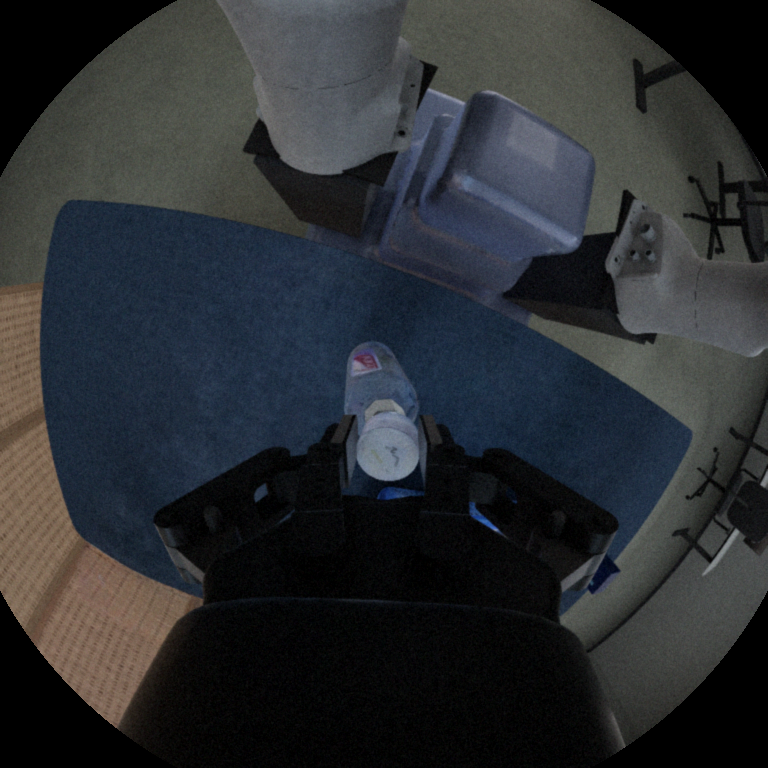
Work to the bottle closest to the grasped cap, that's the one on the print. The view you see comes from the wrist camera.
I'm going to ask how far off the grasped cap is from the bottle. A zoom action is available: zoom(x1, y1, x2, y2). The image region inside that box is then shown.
zoom(330, 380, 440, 490)
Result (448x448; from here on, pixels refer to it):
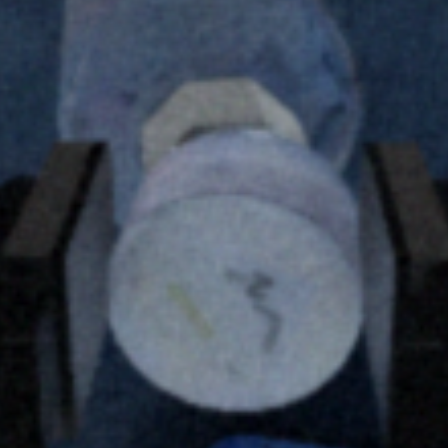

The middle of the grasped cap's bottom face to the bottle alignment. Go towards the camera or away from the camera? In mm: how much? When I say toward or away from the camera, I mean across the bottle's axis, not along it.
away, 1.4 mm

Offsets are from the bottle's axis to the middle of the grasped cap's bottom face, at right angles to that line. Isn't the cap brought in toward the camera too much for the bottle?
Yes

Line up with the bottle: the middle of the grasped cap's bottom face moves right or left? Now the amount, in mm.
left, 1.1 mm

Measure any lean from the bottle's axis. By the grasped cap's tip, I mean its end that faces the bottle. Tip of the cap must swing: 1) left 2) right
1

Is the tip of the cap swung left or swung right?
It's swung right.

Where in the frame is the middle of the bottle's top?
[230, 200]

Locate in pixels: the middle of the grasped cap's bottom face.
[246, 233]

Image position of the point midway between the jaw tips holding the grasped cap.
[235, 231]

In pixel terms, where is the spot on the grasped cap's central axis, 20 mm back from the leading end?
[233, 304]

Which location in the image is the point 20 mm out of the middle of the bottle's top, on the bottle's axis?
[246, 264]

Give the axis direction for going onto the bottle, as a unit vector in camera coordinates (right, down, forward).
[-0.10, -0.30, 0.95]

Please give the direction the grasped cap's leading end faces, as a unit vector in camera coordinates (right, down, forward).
[0.11, -0.29, 0.95]

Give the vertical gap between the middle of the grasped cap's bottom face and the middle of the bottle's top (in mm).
13.9 mm

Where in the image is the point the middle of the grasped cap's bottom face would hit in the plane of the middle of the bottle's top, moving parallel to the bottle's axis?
[235, 190]

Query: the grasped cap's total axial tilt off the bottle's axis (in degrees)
12.2°

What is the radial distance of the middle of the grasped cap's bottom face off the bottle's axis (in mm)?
1.8 mm
